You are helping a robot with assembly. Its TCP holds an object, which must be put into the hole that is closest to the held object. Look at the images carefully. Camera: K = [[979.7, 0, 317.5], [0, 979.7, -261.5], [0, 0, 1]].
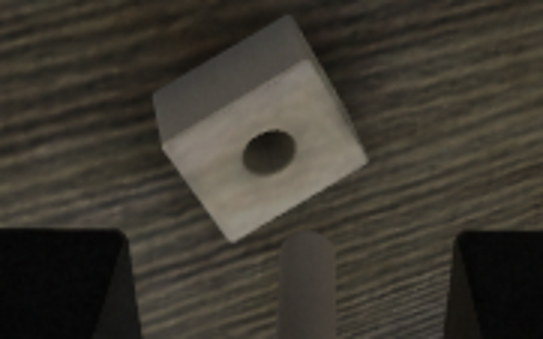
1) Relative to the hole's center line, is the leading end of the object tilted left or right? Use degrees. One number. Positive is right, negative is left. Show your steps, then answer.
Leading end at (307, 249)
10 mm back along its center line: (306, 303)
If it were straight, that would be at (325, 300)
The difference has a component of 18.6 px left
At about 6.68 px/mm, that's 18.6 / 6.68 = 2.8 mm
Its back end leans asin(2.8 / 10) = 16° that way, so its leading end points right
=> 16
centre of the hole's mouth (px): (269, 154)
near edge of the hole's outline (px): (263, 134)
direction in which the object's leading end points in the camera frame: [0.01, -0.33, 0.94]
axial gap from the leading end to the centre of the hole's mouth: 22.7 mm
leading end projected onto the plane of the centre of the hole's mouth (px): (274, 152)
